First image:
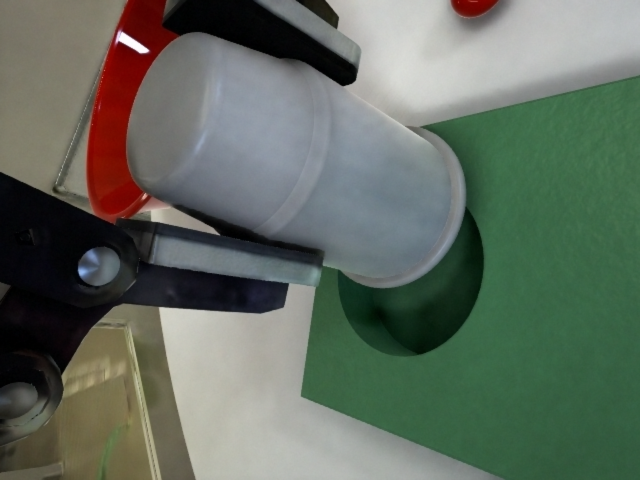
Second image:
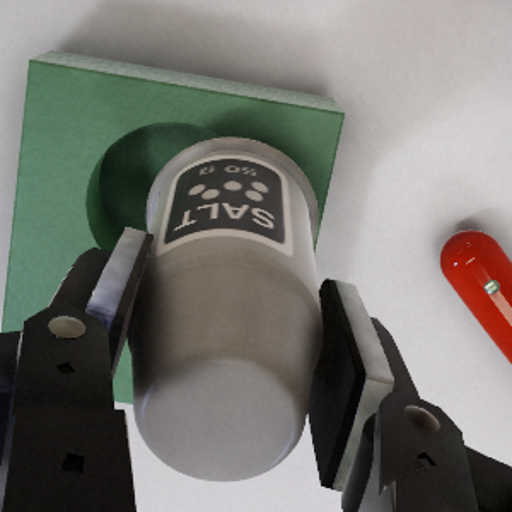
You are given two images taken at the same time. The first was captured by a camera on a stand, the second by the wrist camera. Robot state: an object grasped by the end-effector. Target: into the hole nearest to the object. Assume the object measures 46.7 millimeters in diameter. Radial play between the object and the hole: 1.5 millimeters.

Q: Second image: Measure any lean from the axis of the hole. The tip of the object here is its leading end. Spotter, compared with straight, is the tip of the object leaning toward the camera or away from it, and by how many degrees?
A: Toward the camera, 6°
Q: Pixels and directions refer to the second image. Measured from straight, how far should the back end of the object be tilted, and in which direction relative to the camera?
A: 6°, toward the camera
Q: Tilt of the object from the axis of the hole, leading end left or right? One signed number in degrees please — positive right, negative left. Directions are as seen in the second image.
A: +1
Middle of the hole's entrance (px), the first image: (400, 266)
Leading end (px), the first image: (390, 207)
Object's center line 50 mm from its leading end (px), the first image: (257, 150)
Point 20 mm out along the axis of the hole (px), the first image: (353, 254)
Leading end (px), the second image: (231, 214)
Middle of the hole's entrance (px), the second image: (173, 207)
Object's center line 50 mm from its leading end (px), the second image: (224, 335)
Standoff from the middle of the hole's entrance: 4.4 mm
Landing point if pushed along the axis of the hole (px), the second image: (231, 208)
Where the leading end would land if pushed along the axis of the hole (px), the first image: (399, 211)
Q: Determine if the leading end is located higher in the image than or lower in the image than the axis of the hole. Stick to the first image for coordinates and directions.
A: Higher
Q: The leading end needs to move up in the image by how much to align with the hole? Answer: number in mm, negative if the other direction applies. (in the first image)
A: -15.1
